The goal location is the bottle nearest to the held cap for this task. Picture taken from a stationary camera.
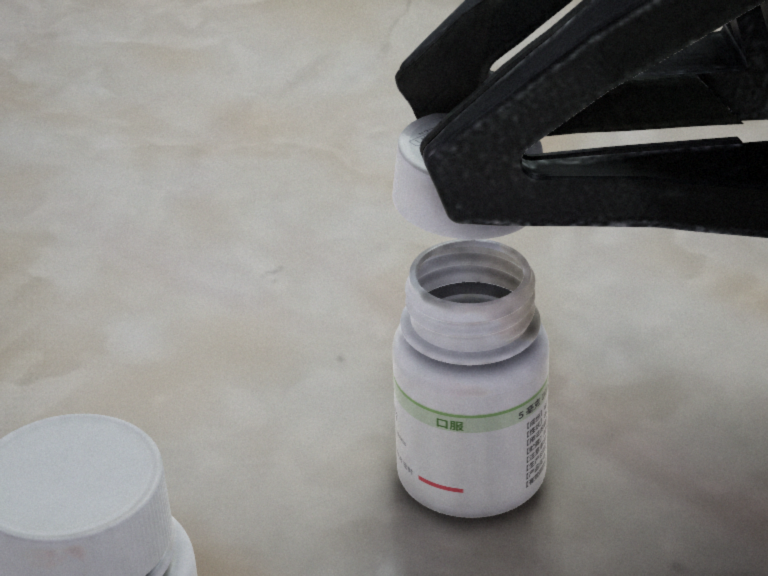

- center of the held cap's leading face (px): (466, 200)
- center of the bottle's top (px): (470, 270)
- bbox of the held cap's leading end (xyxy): [392, 162, 540, 240]
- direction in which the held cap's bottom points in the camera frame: [-0.04, 0.82, 0.56]
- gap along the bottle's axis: 13.5 mm
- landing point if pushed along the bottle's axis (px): (466, 263)
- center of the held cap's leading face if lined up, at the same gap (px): (470, 207)
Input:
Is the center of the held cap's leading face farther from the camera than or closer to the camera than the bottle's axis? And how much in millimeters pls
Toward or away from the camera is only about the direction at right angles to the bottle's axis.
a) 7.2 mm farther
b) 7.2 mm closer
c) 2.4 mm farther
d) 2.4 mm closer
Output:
c
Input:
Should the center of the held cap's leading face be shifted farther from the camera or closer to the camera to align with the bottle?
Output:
closer
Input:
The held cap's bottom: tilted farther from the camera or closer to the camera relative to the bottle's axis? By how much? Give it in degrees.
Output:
1 deg closer
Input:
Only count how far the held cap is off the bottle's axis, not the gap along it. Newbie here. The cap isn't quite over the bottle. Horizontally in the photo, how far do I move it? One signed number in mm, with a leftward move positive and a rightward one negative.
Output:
-0.6 mm
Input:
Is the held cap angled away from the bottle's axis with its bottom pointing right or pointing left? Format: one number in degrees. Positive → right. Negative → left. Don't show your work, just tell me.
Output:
-4
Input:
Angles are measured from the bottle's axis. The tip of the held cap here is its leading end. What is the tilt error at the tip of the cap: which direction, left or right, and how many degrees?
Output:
Left, 4°
